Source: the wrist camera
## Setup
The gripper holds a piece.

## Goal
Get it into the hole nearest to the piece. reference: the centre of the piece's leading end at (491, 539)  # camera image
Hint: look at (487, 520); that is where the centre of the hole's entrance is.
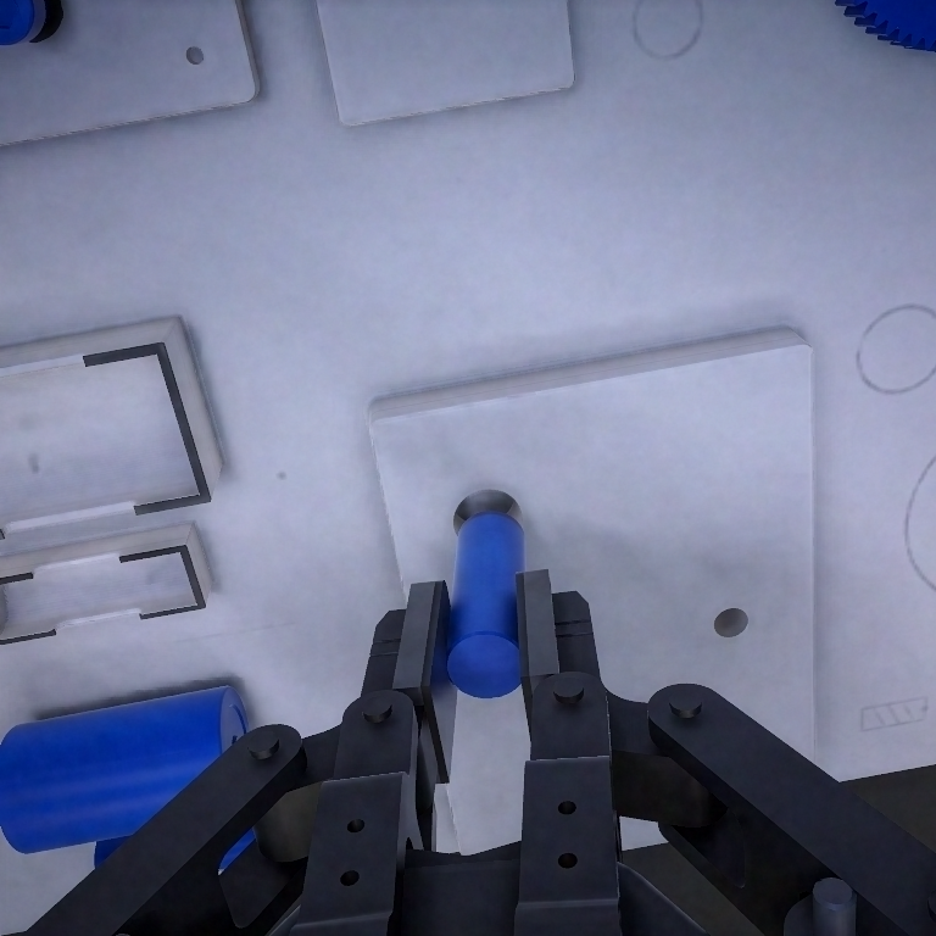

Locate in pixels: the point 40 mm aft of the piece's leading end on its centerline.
(487, 638)
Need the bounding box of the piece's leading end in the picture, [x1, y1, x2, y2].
[457, 509, 525, 568]
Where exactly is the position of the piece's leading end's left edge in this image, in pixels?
(458, 545)
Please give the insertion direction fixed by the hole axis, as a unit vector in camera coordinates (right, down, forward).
[-0.09, -0.43, 0.90]
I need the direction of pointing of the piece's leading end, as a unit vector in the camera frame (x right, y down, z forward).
[0.04, -0.43, 0.90]
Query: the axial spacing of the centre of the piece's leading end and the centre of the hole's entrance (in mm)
9.3 mm
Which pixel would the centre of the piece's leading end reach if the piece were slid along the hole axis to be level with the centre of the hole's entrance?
(487, 521)
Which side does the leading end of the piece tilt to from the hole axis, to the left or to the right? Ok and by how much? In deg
right, 7°
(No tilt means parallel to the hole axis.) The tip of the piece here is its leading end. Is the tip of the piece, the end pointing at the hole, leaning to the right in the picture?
Yes
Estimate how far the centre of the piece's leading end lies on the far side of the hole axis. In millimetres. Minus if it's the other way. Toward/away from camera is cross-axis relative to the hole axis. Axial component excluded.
0.1
